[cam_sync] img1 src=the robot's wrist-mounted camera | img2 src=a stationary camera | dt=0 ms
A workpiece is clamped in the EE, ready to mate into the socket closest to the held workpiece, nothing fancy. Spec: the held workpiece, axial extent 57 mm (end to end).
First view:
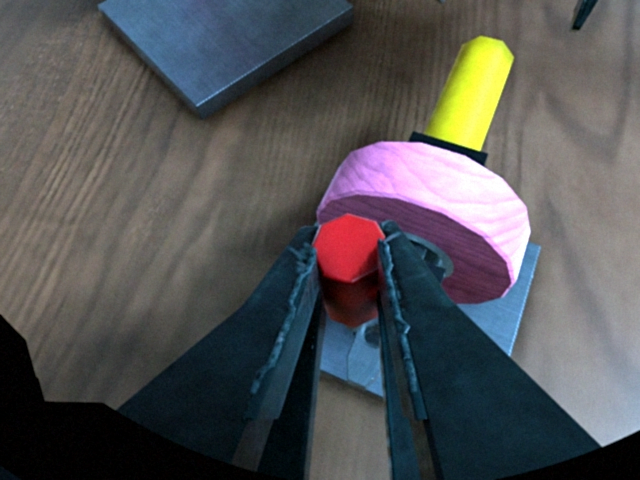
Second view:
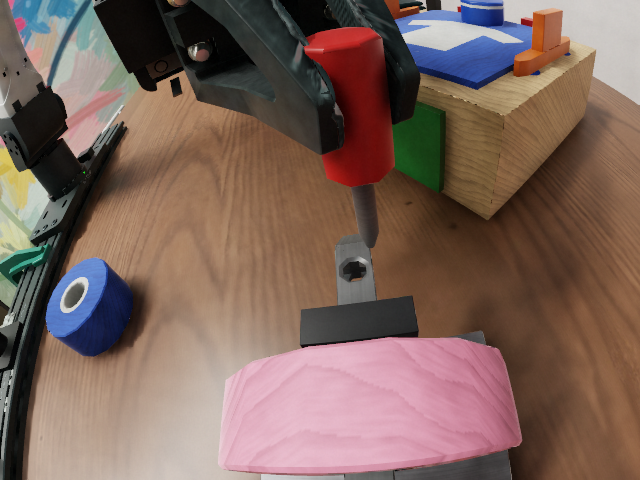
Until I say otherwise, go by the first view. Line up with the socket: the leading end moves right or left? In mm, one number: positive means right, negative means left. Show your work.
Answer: Leading end at (354, 328), socket at (375, 333)
Gap along the axis ≈ 6.5 mm
Pushed straight in, it lands at (354, 334)
Its miss has a component of 20.3 px left
Scale that way ≈ 3.2 px/mm
Offset = 20.3 / 3.2 = 6.3 mm
Answer: 6.3

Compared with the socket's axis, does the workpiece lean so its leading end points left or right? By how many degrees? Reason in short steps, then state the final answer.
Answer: Leading end at (354, 328)
50 mm back along its center line: (350, 260)
If it were straight, that would be at (355, 259)
The difference has a component of 4.7 px left
At about 4.75 px/mm, that's 4.7 / 4.75 = 1.0 mm
Its back end leans asin(1.0 / 50) = 1° that way, so its leading end points right
Answer: right, 1 degree
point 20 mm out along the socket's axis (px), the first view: (377, 313)
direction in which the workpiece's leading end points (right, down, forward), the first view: [0.08, 0.45, 0.89]
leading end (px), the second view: (370, 245)
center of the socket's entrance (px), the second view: (354, 269)
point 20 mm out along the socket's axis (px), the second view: (342, 222)
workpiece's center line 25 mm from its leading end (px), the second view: (360, 174)
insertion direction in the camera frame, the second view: [0.22, 0.65, 0.73]
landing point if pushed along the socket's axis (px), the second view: (372, 259)

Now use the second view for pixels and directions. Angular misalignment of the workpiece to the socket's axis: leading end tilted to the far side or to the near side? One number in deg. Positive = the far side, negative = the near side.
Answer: -1
